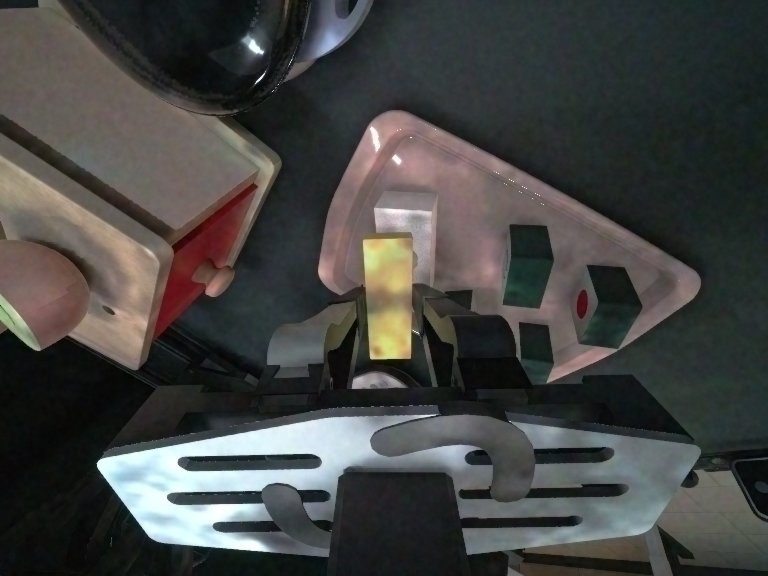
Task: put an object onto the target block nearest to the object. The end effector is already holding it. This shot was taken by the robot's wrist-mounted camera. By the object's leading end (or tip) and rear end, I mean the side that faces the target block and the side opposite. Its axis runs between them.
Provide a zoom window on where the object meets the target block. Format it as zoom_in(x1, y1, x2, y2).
zoom_in(330, 220, 500, 390)
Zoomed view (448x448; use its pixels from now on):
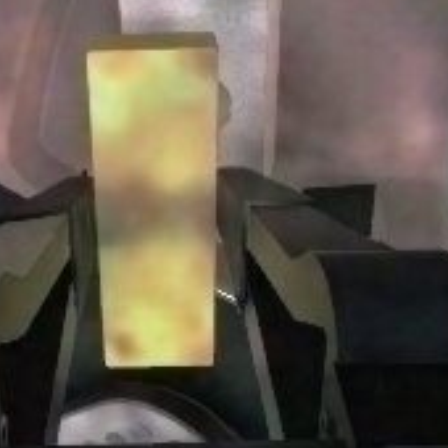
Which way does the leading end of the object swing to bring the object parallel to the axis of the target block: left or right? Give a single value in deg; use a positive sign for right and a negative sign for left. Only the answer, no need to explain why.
10
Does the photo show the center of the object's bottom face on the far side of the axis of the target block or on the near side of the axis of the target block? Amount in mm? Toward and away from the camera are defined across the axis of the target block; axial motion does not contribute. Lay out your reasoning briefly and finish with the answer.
Leading end at (155, 201), target block at (192, 104)
Gap along the axis ≈ 35.9 mm
Pushed straight on, it lands at (192, 103)
Its miss has a component of 0.6 px to the near side
Scale that way ≈ 3.22 px/mm
Offset = 0.6 / 3.22 = 0.2 mm
Answer: Near side, 0.2 mm
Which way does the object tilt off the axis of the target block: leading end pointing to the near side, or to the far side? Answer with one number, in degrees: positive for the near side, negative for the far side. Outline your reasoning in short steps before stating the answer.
Leading end at (155, 201)
10 mm back along its center line: (156, 225)
If it were straight, that would be at (143, 233)
The difference has a component of 9.6 px to the near side
At about 3.32 px/mm, that's 9.6 / 3.32 = 2.9 mm
Its rear end leans asin(2.9 / 10) = 17° that way, so its leading end points to the far side
Answer: -17
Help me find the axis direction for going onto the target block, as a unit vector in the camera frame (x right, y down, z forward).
[0.26, -0.65, 0.72]
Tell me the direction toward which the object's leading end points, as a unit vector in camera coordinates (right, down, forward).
[0.01, -0.48, 0.88]
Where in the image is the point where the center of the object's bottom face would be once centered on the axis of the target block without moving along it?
(156, 202)
